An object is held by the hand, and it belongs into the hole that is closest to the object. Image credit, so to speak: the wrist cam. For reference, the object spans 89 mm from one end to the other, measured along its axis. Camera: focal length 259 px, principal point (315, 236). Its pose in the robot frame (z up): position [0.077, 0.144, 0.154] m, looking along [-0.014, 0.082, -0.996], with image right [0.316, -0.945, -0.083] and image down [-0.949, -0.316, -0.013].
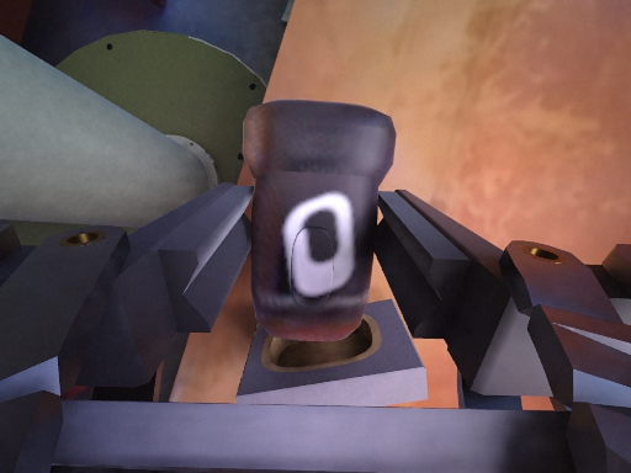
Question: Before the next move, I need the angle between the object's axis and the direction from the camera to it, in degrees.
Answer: 58 degrees
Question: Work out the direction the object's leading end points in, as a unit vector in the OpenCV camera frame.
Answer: [-0.06, 0.98, 0.19]
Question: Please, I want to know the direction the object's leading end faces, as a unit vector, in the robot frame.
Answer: [-0.95, -0.24, -0.20]
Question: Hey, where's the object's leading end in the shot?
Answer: (307, 331)
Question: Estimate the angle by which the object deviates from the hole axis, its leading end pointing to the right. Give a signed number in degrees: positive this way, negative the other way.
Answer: -17
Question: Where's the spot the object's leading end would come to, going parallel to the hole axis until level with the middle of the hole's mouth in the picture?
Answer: (310, 341)
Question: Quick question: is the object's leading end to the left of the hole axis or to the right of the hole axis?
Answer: Left
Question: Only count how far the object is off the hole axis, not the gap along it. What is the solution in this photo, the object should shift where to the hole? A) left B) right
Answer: B
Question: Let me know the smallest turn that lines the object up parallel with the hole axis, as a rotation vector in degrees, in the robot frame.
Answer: [0, -12, 14]
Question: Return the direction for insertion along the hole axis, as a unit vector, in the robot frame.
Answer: [-0.80, -0.45, -0.39]
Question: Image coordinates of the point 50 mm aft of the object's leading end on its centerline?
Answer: (314, 216)
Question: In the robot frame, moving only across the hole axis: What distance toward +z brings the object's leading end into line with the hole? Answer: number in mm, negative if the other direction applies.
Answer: 0.1
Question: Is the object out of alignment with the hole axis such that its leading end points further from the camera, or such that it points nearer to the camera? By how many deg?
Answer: Nearer, 8 degrees
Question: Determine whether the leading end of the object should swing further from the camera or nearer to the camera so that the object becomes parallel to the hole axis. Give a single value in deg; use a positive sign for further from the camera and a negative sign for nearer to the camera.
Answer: 8
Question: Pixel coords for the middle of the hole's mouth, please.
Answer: (320, 339)
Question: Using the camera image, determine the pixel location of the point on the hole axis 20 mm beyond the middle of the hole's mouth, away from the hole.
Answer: (310, 302)
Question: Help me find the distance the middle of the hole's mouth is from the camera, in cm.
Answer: 12.1 cm
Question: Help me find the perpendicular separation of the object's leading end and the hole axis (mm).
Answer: 4.3 mm
